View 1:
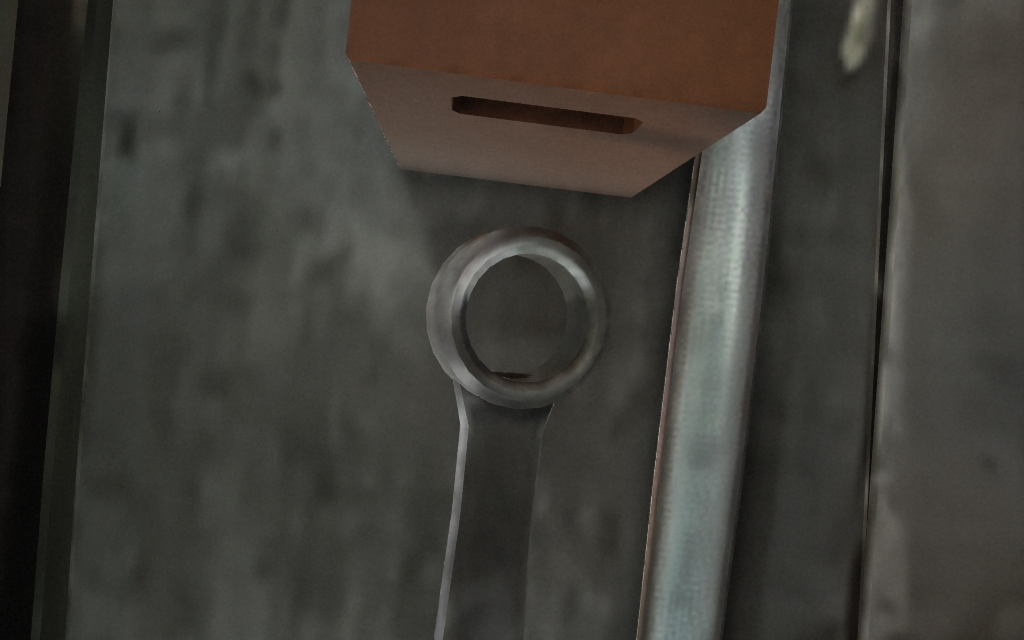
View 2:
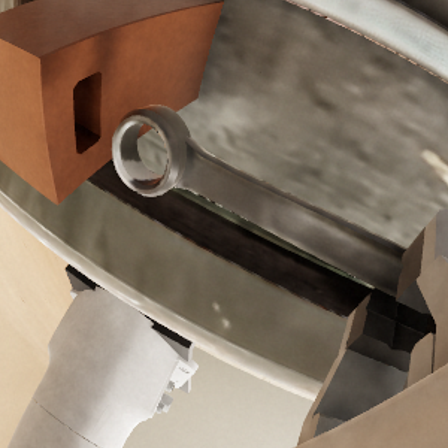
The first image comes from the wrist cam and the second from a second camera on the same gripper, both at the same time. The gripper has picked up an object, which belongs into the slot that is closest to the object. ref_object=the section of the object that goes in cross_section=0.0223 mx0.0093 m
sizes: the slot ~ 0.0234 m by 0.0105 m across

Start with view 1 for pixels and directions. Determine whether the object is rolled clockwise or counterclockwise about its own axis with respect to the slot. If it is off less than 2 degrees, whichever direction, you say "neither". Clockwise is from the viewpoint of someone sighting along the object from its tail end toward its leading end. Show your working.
Across its leading end, its midline runs from (485, 222) to (569, 233)
Matched to the slot, that would run from (483, 222) to (572, 232)
So it's rolled about 15° clockwise
Answer: Clockwise
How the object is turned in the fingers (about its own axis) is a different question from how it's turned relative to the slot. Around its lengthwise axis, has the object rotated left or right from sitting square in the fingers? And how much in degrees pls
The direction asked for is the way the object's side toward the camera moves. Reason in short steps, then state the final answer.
Across its leading end, its midline runs from (485, 222) to (569, 233)
Square in the fingers, that would run from (483, 222) to (572, 232)
So it's rolled about 13° right
Answer: 13 degrees right
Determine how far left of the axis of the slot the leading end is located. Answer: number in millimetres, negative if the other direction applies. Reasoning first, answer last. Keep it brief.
Leading end at (528, 227), slot at (545, 116)
Gap along the axis ≈ 14.1 mm
Pushed straight in, it lands at (541, 115)
Its miss has a component of 3.8 px left
Scale that way ≈ 8.03 px/mm
Offset = 3.8 / 8.03 = 0.5 mm
Answer: +0.5
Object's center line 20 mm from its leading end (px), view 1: (511, 387)
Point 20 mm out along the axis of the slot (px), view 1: (526, 275)
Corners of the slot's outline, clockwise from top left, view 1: (450, 94), (646, 119), (630, 135), (452, 112)
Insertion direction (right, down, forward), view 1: [0.12, -0.99, -0.01]
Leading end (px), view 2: (120, 134)
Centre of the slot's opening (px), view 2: (87, 114)
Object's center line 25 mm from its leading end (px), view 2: (193, 173)
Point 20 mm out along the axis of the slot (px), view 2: (136, 141)
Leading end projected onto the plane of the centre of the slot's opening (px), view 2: (87, 116)
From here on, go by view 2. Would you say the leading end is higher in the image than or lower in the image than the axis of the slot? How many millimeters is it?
0.4 mm lower
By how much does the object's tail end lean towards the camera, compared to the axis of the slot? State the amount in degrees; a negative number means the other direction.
0
